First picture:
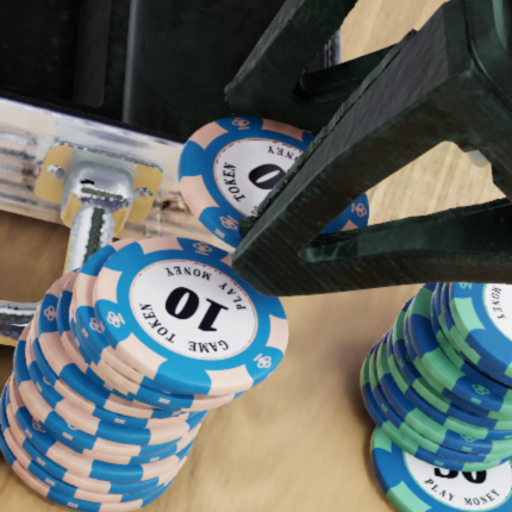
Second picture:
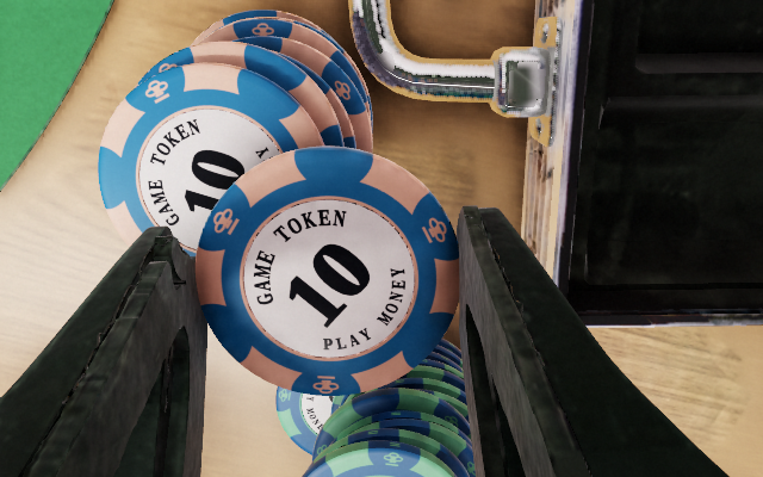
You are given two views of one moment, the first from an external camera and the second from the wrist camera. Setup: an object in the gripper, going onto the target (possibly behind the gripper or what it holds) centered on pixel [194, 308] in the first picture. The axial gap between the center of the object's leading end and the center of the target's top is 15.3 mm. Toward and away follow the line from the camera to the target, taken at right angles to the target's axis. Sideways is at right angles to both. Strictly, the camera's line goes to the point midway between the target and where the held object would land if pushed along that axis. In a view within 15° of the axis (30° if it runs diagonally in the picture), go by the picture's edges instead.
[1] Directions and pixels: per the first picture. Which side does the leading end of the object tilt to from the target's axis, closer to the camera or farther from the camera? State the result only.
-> closer
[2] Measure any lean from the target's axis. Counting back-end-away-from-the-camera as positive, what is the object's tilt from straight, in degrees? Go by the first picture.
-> 1.6 degrees
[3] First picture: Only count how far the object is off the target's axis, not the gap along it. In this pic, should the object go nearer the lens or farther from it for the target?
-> Nearer
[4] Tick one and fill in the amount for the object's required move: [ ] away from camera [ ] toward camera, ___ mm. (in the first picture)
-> Toward camera, 23 mm
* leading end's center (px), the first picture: (271, 196)
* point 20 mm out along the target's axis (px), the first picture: (225, 240)
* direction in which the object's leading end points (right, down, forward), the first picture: [-0.36, 0.69, 0.63]
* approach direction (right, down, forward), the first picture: [-0.36, 0.67, 0.65]
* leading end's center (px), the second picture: (330, 274)
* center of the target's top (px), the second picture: (213, 184)
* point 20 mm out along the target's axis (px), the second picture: (178, 218)
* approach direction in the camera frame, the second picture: [-0.01, -0.32, 0.95]
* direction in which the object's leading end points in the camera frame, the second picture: [-0.04, -0.32, 0.95]
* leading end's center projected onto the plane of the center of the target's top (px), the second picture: (336, 241)
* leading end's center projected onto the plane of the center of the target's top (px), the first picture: (247, 247)
